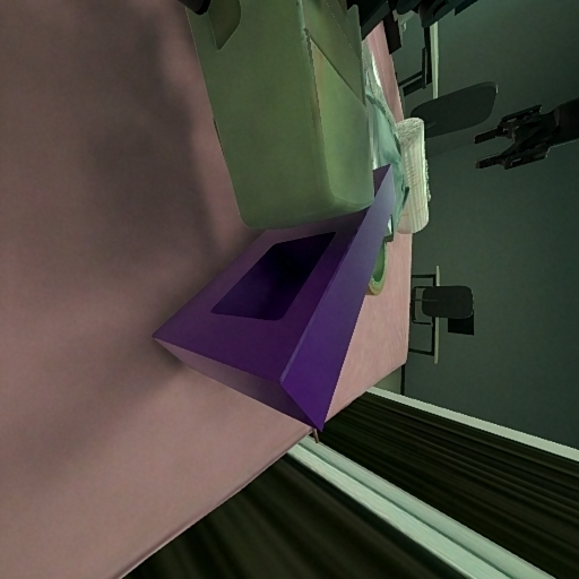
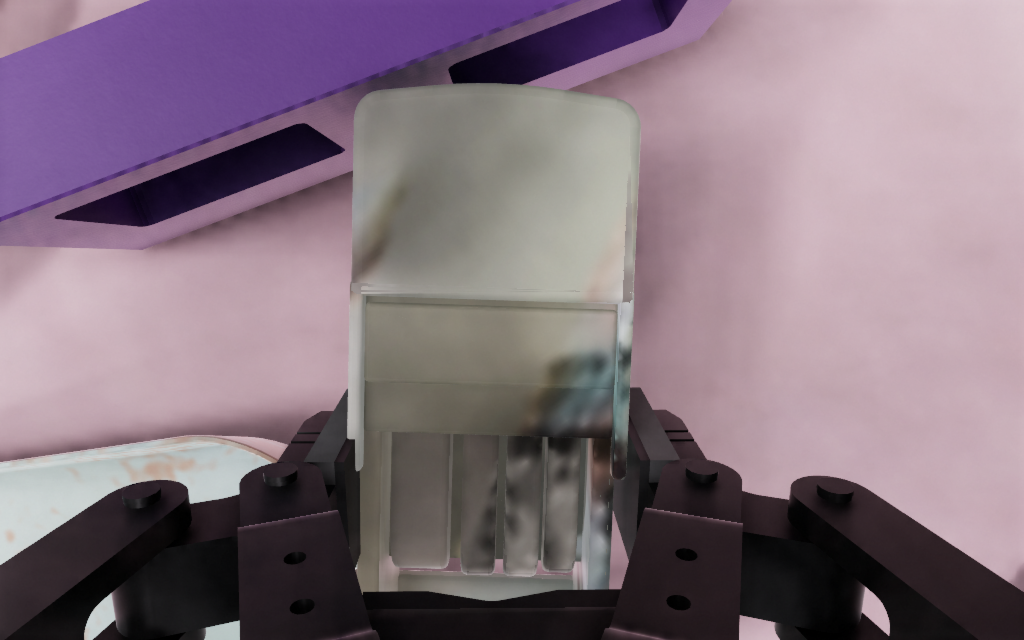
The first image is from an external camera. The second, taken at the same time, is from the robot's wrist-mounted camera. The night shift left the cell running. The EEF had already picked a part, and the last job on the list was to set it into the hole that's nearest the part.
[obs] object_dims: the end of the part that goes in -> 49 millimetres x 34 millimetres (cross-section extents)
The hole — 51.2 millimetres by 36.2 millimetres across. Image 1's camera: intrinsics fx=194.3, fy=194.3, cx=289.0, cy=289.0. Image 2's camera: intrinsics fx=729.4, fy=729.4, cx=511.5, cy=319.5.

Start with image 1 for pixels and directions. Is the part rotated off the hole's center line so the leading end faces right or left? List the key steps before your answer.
Leading end at x=316, y=221
50 mm back along its center line: x=291, y=64
If it were straight, that would be at x=252, y=43
The difference has a component of 41.5 px right
At about 3.55 px/mm, that's 41.5 / 3.55 = 11.7 mm
Its tail end leans asin(11.7 / 50) = 14° that way, so its leading end points left
=> left

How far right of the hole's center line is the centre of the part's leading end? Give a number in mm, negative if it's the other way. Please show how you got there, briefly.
Leading end at x=316, y=221, hole at x=276, y=269
Gap along the axis ≈ 8.7 mm
Pushed straight in, it lands at x=323, y=240
Its miss has a component of 54.7 px right
Scale that way ≈ 2.44 px/mm
Offset = 54.7 / 2.44 = 22.4 mm
=> 22.4

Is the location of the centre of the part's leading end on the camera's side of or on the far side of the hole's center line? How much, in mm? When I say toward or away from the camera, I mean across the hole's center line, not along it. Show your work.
Image 1: leading end at x=316, y=221, hole at x=276, y=269
Image 2: leading end at x=499, y=102, hole at x=570, y=45
Let g be the gap along the axis, d the offset away from image 1's camera, and s the offset to the right in image 1
s ≈ 22.4 mm
In image 1 it looks 9.1 mm out along the axis: 0.91 g + 0.41 d - 0.06 s = 9.1
In image 2 it looks -15.9 mm across the axis (right is positive): -0.89 d - 0.46 s = -15.9
Solving: g = 8.6 mm, d = 6.3 mm
=> far side, 6.3 mm

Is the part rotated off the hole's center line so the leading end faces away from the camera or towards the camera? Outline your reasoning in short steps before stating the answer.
If it were straight, the part would be seen about 73° from end-on
It's seen about 92° from end-on
Its tail end leans 92 - 73 = 19° away from the camera, so its leading end points towards the camera
=> towards
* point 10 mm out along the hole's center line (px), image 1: x=264, y=248
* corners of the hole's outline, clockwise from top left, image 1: x=274, y=243, x=337, y=230, x=280, y=321, x=207, y=313
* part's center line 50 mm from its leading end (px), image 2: x=491, y=363
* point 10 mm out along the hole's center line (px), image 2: x=586, y=91
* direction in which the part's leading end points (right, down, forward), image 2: [0.03, -1.00, -0.07]
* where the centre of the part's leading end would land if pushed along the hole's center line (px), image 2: x=483, y=58

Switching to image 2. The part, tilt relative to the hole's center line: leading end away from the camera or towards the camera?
away

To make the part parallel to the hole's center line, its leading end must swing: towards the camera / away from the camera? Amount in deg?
towards, 3 deg
